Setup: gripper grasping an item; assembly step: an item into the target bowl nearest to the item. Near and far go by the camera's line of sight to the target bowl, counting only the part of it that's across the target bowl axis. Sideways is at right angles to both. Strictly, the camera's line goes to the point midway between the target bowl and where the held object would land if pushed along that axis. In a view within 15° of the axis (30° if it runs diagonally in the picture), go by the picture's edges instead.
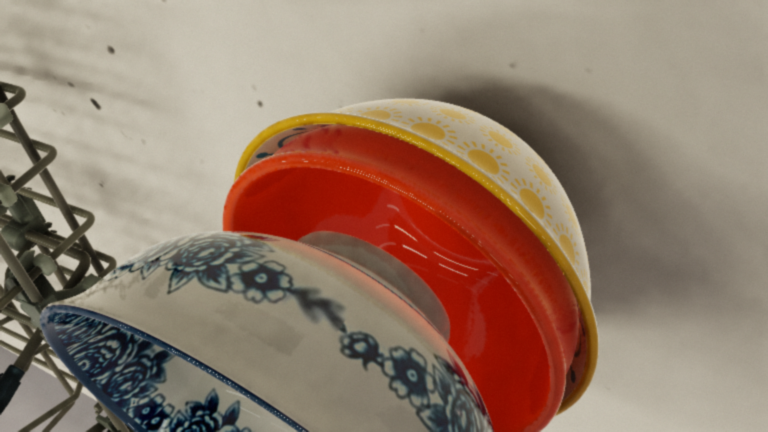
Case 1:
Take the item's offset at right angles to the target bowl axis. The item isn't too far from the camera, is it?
No, it isn't.

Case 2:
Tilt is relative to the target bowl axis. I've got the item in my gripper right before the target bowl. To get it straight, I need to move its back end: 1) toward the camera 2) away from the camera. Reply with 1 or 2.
1

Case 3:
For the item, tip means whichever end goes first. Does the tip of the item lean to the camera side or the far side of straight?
It leans to the camera side, by 8°.

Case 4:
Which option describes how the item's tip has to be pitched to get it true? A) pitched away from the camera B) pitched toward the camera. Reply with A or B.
A
